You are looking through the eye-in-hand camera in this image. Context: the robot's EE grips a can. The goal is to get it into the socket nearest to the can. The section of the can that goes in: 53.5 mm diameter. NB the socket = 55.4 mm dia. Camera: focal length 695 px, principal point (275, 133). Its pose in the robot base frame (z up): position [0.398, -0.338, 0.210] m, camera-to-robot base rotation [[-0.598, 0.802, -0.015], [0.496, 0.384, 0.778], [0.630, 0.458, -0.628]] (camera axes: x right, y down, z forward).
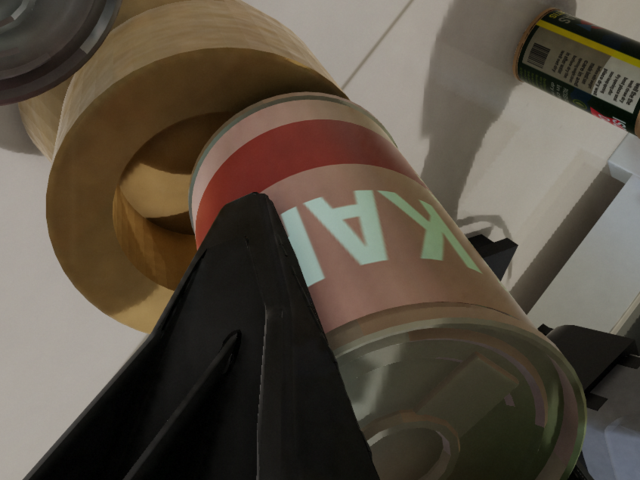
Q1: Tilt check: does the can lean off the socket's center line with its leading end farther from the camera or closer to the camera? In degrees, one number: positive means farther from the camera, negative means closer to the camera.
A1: 0.6

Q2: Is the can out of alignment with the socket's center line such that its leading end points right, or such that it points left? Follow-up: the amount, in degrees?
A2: Right, 1.3 degrees

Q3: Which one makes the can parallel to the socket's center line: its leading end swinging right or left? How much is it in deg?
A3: Left, 1.3 degrees

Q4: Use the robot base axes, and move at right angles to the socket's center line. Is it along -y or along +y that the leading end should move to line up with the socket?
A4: -y

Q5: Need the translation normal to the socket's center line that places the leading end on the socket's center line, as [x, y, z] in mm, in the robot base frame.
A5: [18.1, -4.3, -6.8]

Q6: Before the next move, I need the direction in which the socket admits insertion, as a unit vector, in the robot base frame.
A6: [-0.22, 0.43, -0.87]

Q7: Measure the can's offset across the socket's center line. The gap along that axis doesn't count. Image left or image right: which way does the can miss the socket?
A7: Image right

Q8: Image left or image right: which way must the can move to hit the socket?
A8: Image left

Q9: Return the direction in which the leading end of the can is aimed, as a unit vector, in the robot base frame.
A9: [-0.24, 0.45, -0.86]

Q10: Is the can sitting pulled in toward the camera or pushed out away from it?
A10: Pulled in toward the camera, 3.8 mm.

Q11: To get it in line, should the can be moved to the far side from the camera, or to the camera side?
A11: To the far side from the camera, 3.8 mm.
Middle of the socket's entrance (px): (221, 209)
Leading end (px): (297, 192)
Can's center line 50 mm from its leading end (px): (353, 326)
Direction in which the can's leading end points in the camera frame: [-0.18, -0.41, 0.89]
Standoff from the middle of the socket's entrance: 11.0 mm
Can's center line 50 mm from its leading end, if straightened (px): (359, 326)
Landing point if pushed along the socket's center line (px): (287, 172)
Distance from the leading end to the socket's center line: 19.8 mm
